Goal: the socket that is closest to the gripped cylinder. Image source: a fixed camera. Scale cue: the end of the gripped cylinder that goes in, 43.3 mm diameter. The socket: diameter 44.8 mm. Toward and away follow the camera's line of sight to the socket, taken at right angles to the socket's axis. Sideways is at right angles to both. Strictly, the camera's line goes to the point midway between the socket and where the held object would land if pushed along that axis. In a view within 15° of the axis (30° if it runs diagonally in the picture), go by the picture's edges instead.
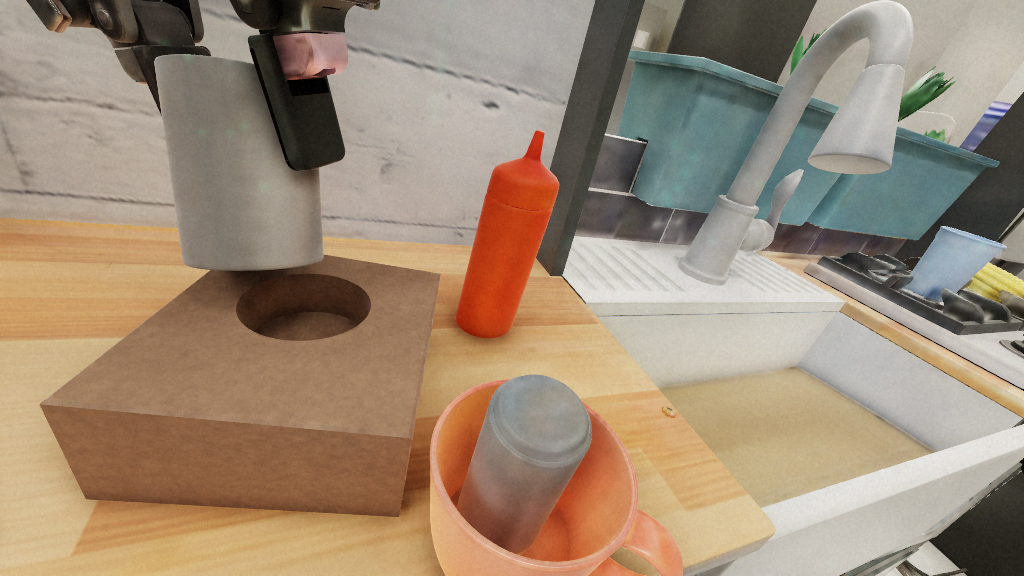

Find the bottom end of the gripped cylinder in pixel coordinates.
(258, 260)
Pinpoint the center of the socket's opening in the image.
(308, 303)
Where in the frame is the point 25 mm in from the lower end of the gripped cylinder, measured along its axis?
(252, 190)
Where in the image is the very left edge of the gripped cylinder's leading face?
(183, 262)
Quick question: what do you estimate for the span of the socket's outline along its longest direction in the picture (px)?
135
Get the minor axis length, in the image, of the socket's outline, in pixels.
67
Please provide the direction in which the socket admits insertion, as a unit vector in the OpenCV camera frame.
[-0.22, 0.85, 0.48]
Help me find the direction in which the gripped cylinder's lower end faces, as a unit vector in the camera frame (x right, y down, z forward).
[-0.05, 0.97, 0.23]
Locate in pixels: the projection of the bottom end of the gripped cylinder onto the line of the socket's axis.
(307, 276)
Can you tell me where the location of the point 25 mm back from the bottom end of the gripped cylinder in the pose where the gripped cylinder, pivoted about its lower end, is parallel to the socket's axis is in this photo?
(252, 194)
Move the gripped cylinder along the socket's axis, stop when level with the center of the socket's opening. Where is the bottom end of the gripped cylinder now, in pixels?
(261, 286)
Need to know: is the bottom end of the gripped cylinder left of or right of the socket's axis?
Left
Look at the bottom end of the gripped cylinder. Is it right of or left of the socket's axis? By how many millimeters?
15.0 mm left
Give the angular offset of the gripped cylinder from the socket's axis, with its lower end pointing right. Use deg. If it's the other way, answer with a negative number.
1
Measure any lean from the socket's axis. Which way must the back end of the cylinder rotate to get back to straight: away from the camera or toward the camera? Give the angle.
Toward the camera, 19°
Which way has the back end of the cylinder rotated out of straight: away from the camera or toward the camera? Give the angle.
Away from the camera, 19°
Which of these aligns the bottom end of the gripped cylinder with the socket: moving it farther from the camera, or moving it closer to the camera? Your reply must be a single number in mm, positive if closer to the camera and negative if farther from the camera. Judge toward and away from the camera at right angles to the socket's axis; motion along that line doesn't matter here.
13.3
